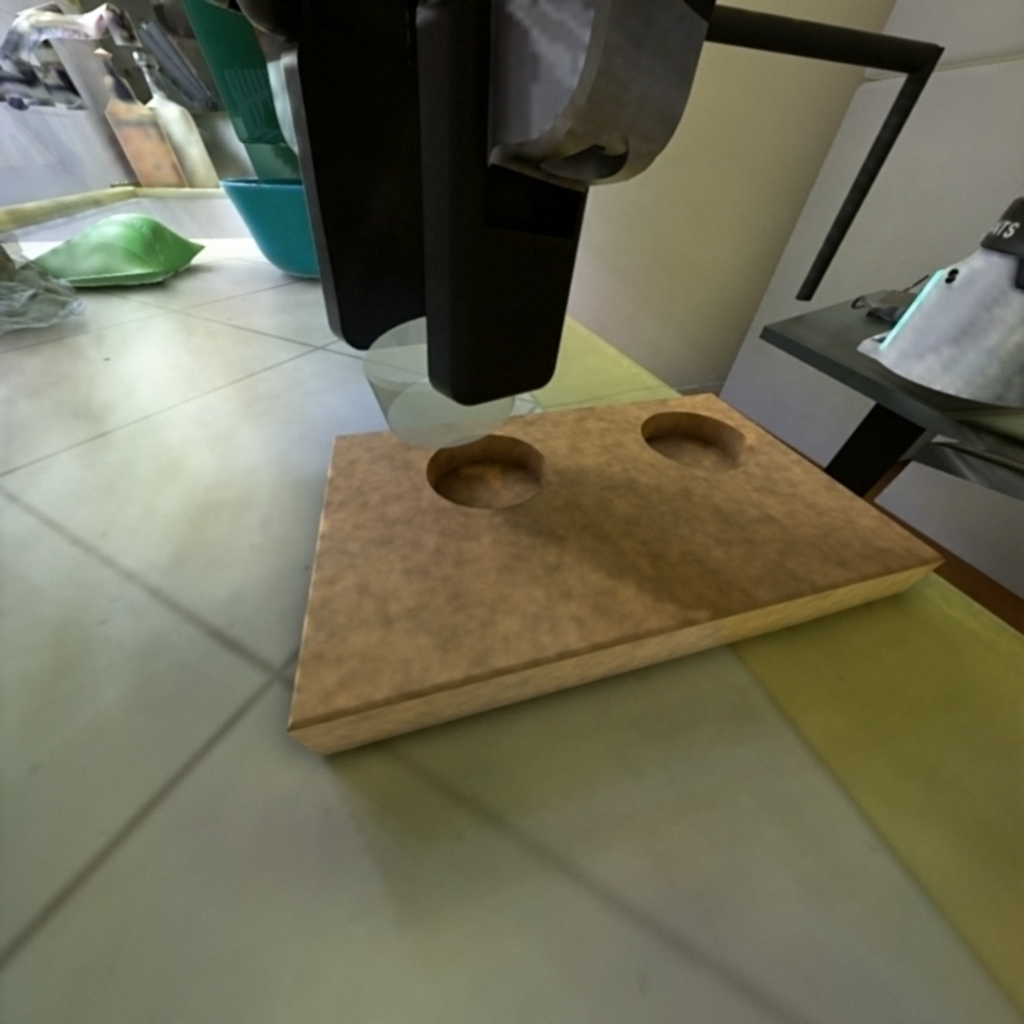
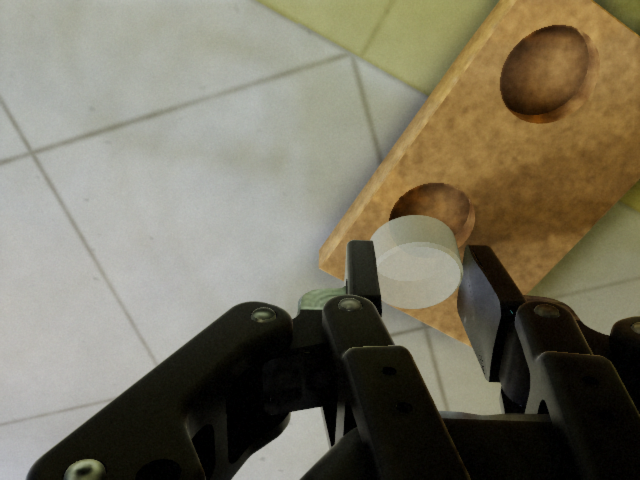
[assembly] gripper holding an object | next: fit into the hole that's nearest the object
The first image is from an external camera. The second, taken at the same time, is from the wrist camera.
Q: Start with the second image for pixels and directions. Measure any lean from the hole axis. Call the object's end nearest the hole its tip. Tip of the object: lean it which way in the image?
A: Left
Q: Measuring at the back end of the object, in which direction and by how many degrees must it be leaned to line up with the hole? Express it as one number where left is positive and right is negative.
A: -3°
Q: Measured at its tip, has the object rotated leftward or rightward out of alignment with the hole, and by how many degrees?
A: Rightward, 3°
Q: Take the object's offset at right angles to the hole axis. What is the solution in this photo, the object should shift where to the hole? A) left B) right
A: B
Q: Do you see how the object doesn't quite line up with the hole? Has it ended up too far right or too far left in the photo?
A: It's ended up too far left.
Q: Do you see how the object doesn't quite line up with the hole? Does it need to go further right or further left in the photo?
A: It needs to go further right.
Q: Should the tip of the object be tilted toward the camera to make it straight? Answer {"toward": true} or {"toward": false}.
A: {"toward": false}
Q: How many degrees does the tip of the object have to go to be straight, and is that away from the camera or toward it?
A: 10°, away from the camera
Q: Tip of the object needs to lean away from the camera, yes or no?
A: Yes
